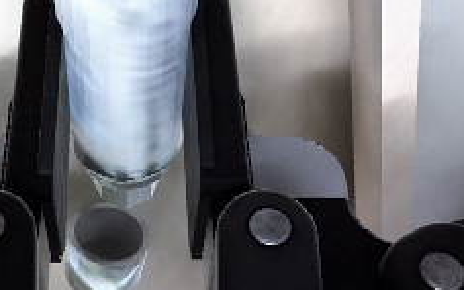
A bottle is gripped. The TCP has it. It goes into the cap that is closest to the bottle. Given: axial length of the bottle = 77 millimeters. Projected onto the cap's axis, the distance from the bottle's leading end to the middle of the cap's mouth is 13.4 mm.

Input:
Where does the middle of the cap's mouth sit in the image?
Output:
(109, 233)
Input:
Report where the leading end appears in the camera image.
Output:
(125, 179)
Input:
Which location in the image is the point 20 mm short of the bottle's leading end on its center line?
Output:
(125, 120)
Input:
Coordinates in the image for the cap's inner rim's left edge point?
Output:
(74, 225)
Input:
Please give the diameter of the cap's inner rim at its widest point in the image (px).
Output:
70
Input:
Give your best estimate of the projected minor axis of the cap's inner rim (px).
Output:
53
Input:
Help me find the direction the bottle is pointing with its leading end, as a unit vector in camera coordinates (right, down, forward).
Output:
[0.02, 0.59, 0.81]
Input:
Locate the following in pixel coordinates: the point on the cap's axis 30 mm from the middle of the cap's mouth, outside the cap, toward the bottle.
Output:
(130, 129)
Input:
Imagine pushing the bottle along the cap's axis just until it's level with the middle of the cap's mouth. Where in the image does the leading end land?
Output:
(116, 222)
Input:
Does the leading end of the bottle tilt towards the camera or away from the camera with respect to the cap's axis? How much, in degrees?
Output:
13° away
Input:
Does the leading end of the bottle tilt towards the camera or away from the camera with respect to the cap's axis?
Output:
away
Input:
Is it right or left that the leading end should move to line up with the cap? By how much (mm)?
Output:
1.1 mm left
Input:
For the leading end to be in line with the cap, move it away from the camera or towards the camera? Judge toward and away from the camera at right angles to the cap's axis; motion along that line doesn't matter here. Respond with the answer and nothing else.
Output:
towards
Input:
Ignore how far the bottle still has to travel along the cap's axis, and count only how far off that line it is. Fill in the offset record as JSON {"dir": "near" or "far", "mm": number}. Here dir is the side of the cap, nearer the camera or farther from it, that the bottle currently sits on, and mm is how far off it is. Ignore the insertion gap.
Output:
{"dir": "far", "mm": 3.5}
